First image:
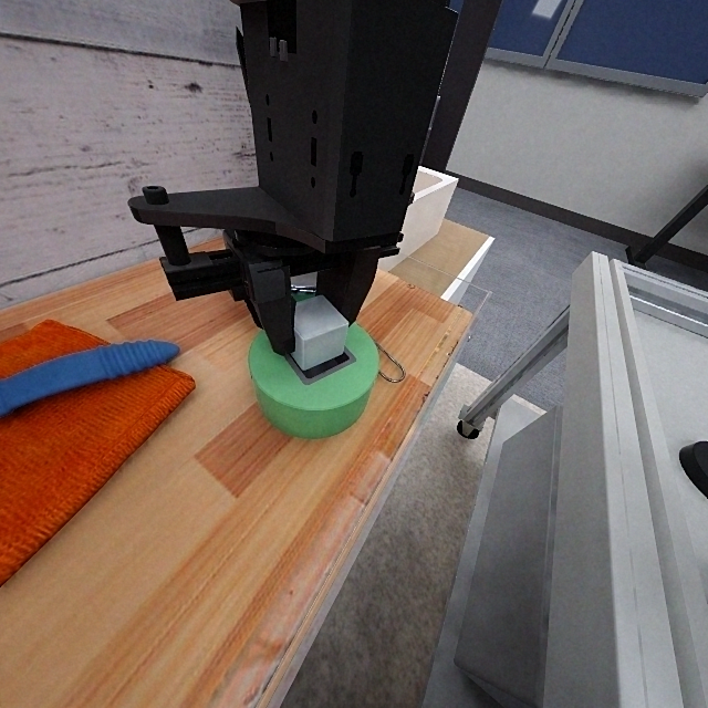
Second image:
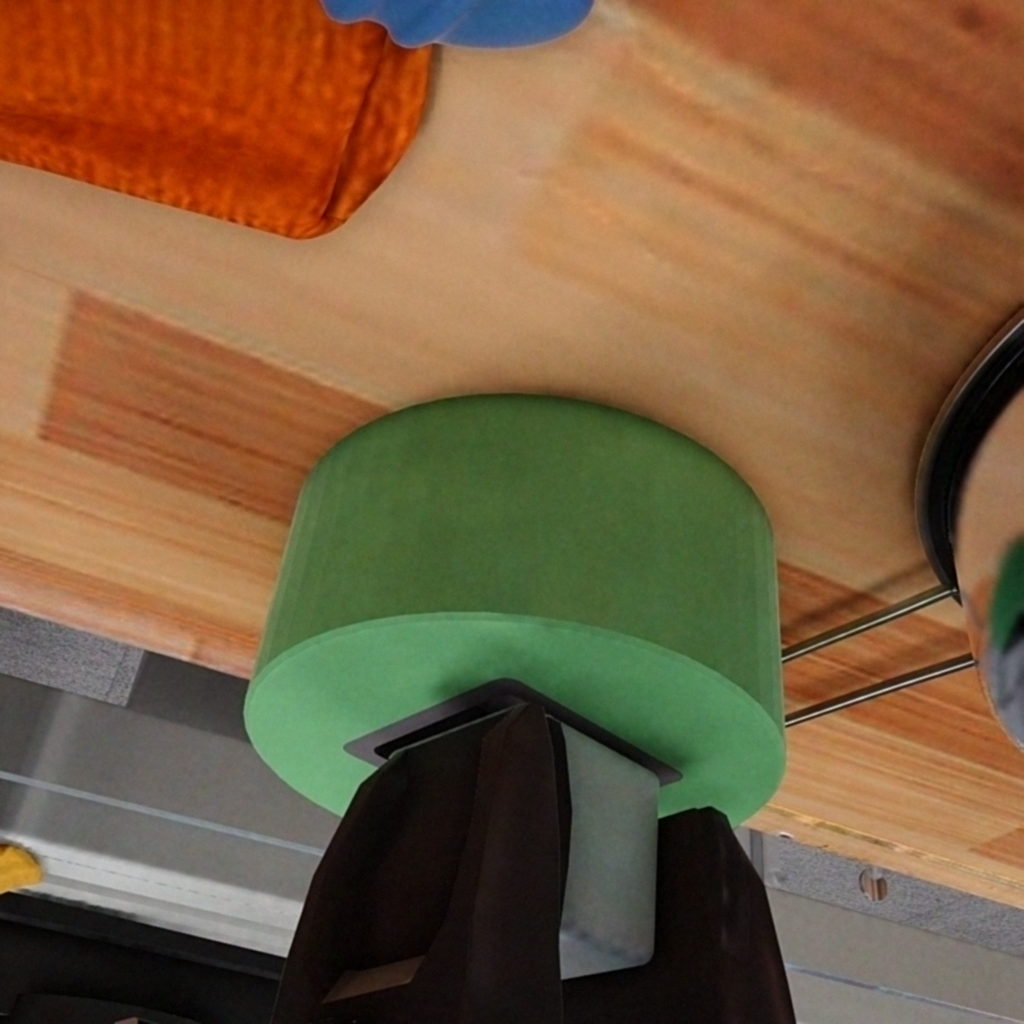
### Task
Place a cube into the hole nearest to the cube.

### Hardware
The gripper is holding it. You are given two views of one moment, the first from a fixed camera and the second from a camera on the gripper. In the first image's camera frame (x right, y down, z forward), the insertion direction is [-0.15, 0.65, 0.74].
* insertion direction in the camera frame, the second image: [0.10, -0.79, 0.61]
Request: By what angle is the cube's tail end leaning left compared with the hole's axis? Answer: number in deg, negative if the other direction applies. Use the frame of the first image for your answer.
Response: -1
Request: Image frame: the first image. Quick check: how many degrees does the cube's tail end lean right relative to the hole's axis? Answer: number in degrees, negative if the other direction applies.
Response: 1
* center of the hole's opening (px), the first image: (316, 352)
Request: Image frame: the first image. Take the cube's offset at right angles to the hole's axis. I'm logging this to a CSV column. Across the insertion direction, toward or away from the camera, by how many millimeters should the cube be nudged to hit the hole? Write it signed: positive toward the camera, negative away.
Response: 2
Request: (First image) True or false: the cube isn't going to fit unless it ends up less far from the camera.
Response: True
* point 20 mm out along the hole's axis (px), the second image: (494, 919)
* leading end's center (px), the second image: (523, 760)
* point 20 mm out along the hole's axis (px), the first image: (318, 324)
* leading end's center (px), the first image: (312, 347)
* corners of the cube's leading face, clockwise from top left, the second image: (384, 748), (525, 695), (664, 772), (522, 814)
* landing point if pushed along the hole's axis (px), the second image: (524, 753)
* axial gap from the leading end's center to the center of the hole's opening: 1 mm
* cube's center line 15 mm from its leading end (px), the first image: (313, 327)
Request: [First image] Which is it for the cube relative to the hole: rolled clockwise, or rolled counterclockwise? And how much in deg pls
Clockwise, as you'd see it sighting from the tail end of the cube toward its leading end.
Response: clockwise, 1°
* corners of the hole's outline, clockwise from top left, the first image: (282, 345), (324, 328), (350, 358), (307, 379)
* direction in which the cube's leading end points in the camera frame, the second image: [0.09, -0.80, 0.59]
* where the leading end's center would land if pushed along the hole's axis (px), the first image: (312, 348)
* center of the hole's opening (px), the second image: (511, 762)
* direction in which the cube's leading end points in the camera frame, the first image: [-0.17, 0.65, 0.74]
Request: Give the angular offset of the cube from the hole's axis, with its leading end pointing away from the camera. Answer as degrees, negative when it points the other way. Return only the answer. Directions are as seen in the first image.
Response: 0
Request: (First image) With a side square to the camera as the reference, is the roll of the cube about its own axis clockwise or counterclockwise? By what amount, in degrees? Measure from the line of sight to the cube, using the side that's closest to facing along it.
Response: counterclockwise, 33°
